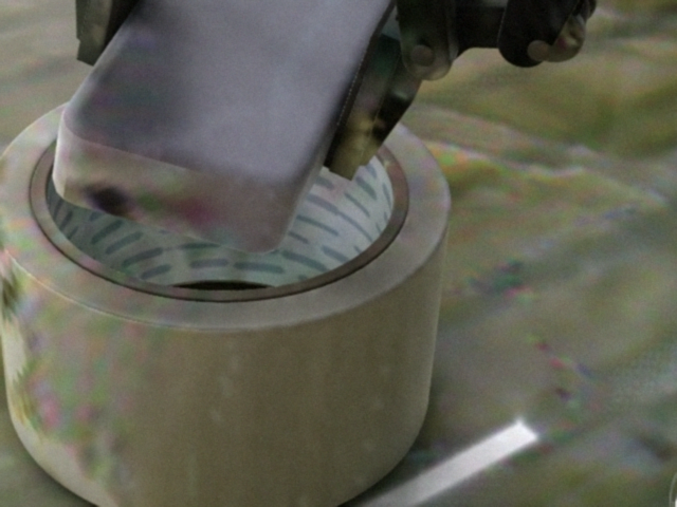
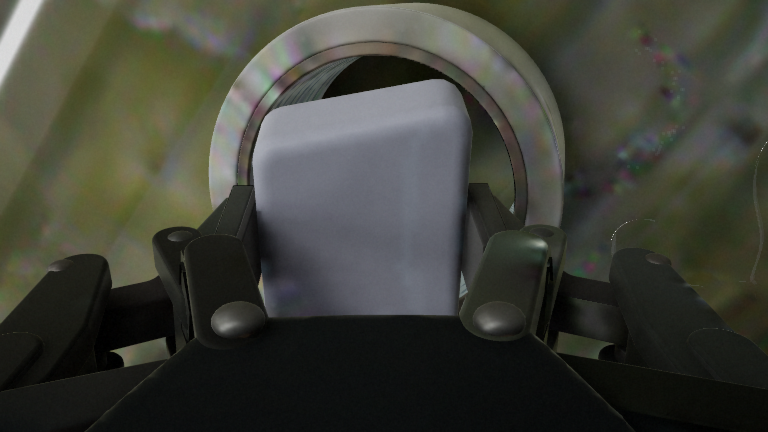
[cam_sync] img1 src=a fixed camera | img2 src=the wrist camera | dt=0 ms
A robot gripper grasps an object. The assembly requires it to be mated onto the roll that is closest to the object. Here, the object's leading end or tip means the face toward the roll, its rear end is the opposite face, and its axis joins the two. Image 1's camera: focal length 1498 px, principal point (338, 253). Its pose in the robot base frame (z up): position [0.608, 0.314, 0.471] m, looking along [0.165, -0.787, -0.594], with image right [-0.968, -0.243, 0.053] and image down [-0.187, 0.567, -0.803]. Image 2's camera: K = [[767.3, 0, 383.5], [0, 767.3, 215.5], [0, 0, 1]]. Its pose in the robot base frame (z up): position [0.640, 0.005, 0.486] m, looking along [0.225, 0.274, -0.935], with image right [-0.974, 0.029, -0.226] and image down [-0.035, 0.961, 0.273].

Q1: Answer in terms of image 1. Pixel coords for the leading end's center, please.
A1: (221, 124)

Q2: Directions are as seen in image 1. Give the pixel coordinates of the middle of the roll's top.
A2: (221, 183)

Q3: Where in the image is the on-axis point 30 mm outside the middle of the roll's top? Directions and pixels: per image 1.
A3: (222, 62)

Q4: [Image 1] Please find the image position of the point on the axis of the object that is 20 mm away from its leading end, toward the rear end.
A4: (238, 60)

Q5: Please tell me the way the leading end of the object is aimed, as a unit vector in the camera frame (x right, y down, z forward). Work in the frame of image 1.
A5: [-0.23, 0.58, 0.78]

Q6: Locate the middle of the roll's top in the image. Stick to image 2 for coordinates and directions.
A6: (376, 194)

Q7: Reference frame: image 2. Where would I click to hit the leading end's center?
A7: (362, 211)

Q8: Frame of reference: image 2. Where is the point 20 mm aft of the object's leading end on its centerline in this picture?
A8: (362, 253)

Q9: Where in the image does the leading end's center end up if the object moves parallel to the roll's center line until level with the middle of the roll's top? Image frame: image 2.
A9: (376, 196)

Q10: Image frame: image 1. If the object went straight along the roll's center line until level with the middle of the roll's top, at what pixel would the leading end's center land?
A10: (220, 185)

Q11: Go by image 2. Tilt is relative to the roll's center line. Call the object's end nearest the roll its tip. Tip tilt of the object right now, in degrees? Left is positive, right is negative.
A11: +15°

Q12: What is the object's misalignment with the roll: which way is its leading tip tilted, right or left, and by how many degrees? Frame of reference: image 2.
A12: Left, 15 degrees

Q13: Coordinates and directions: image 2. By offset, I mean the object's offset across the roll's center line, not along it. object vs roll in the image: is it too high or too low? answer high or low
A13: low

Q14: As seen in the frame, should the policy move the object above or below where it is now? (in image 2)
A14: Above

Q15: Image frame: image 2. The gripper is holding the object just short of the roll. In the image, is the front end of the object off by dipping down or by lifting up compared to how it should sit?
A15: up

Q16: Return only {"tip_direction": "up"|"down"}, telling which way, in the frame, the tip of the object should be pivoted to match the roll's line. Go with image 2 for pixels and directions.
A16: {"tip_direction": "down"}

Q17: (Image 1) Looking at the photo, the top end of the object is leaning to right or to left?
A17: right
